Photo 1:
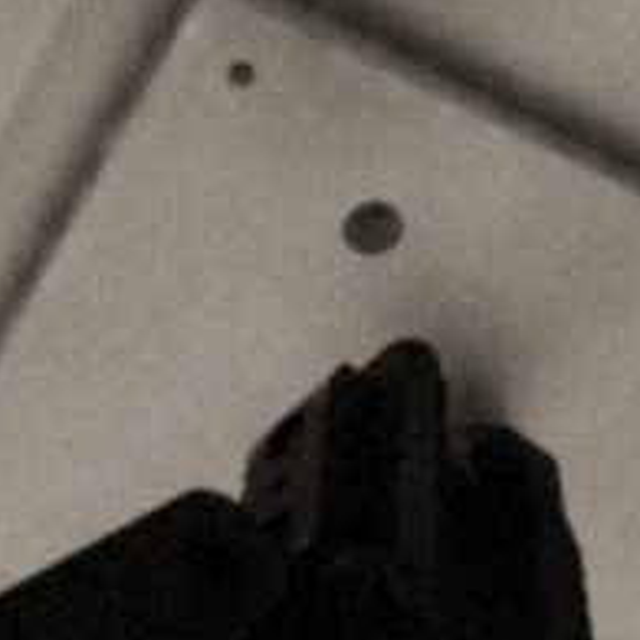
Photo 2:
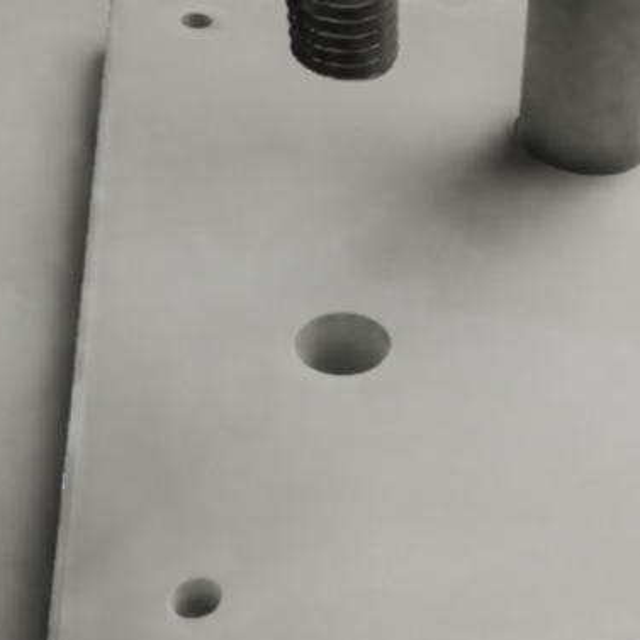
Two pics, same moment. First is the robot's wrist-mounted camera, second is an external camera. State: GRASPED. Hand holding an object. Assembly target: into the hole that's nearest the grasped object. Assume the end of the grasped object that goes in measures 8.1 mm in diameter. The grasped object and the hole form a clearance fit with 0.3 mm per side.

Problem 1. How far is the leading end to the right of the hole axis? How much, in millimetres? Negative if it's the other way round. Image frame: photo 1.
0.0
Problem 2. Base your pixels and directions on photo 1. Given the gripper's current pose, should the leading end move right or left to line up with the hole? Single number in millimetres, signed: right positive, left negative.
0.0
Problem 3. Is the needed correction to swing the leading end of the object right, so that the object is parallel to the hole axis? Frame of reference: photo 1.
no
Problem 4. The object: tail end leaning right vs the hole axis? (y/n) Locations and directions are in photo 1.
no
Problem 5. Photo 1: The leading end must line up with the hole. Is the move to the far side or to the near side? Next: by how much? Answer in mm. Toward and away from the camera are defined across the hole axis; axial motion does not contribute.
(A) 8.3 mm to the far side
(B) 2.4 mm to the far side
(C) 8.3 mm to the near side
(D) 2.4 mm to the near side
D
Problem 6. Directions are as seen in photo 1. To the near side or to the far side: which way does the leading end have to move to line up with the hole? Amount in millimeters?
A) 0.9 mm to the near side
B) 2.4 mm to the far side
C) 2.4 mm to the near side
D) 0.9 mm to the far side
C
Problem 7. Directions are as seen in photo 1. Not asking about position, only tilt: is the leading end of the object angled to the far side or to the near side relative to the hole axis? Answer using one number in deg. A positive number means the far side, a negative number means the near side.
+5
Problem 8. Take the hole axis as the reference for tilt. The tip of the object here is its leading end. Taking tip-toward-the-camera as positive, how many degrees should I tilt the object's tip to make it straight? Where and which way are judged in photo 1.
5 degrees
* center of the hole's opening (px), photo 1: (373, 228)
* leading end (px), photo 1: (407, 363)
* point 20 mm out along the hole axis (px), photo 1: (392, 306)
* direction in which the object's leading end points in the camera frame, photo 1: [0.00, -0.41, 0.91]
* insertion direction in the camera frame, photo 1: [-0.11, -0.48, 0.87]
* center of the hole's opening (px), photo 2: (342, 342)
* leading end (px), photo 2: (345, 52)
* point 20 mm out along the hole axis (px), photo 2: (330, 169)
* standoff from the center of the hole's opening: 29.8 mm
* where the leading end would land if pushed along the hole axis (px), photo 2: (359, 330)
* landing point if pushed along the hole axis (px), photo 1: (376, 242)
